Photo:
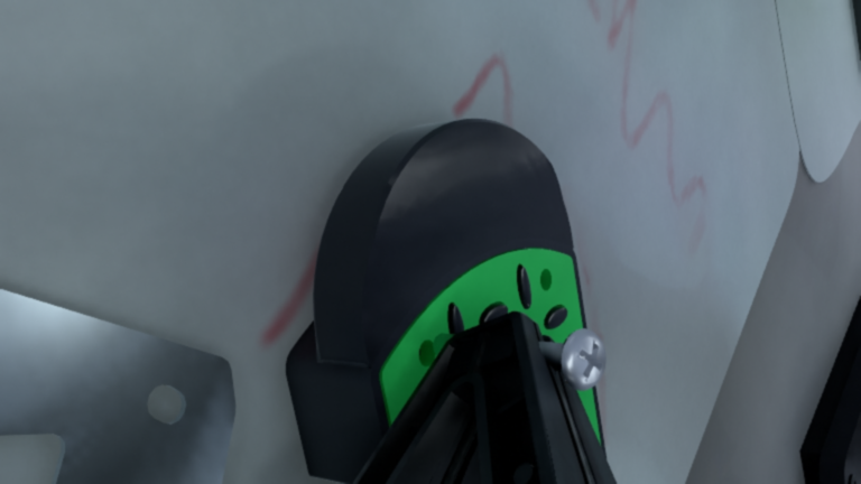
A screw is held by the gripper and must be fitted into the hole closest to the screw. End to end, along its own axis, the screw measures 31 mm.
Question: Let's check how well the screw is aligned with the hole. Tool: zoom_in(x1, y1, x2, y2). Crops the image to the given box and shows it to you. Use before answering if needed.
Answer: zoom_in(390, 160, 700, 470)
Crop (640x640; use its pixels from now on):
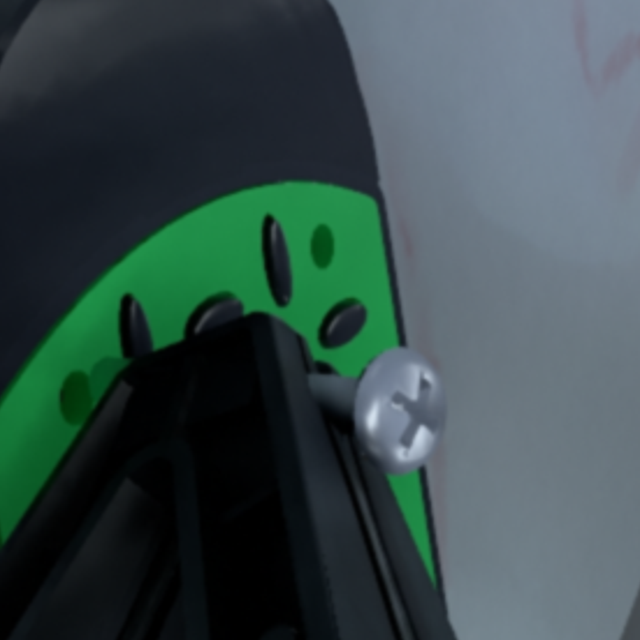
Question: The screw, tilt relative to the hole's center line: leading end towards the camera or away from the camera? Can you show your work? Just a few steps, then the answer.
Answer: If it were straight, the screw would be seen about 53° from end-on
It's seen about 38° from end-on
Its tail end leans 53 - 38 = 15° towards the camera, so its leading end points away from the camera
Answer: Away
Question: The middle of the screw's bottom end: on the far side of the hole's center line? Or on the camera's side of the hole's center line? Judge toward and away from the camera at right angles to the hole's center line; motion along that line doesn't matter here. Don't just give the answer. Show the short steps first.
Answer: Leading end at (108, 381), hole at (76, 398)
Gap along the axis ≈ 3.6 mm
Pushed straight in, it lands at (71, 379)
Its miss has a component of 6.9 px towards the camera
Scale that way ≈ 8.07 px/mm
Offset = 6.9 / 8.07 = 0.9 mm
Answer: Camera's side
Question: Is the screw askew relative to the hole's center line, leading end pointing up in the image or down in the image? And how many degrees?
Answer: Up, 1°
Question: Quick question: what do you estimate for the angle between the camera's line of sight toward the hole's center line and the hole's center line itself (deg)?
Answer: 52°
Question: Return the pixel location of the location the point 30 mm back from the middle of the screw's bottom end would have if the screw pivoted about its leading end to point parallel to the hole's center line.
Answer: (474, 408)
